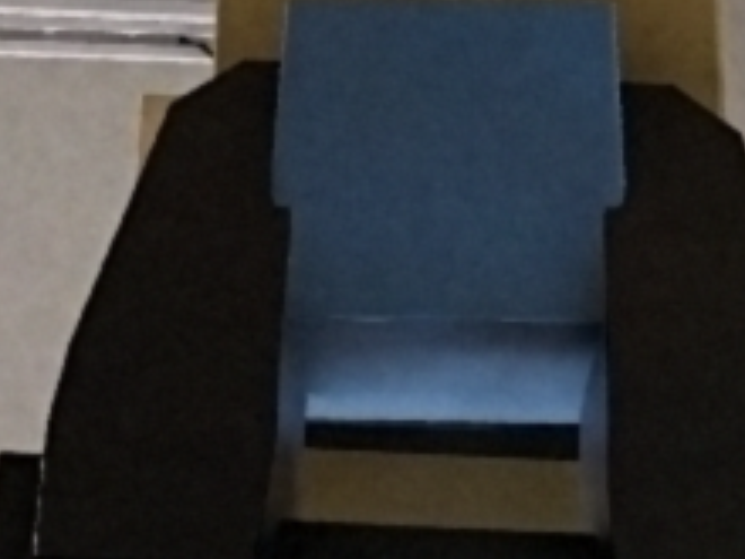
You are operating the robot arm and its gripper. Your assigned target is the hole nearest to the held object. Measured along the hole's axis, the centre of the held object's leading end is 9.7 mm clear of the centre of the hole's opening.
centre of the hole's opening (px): (426, 263)
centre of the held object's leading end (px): (445, 271)
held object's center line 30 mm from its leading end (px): (448, 149)
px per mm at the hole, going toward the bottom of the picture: 9.5
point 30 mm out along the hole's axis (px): (367, 280)
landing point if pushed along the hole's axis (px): (459, 266)
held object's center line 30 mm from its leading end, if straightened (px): (385, 292)
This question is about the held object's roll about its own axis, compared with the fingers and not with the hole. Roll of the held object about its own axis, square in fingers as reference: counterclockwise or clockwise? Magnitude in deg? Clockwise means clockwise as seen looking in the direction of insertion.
counterclockwise, 1°
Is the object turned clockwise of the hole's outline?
No.
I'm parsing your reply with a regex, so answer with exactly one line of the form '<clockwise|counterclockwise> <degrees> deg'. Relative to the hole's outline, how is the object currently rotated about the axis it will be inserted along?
counterclockwise 2 deg
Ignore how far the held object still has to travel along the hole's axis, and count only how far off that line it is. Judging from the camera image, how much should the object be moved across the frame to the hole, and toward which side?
4 mm toward the left
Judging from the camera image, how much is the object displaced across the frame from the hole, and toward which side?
4 mm toward the right
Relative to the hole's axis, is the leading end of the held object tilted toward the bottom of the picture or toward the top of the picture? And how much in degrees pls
down, 23°
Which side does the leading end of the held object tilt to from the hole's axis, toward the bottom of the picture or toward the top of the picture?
down
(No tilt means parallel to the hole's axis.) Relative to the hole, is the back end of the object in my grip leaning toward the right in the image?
Yes
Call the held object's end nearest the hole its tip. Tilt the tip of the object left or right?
Right
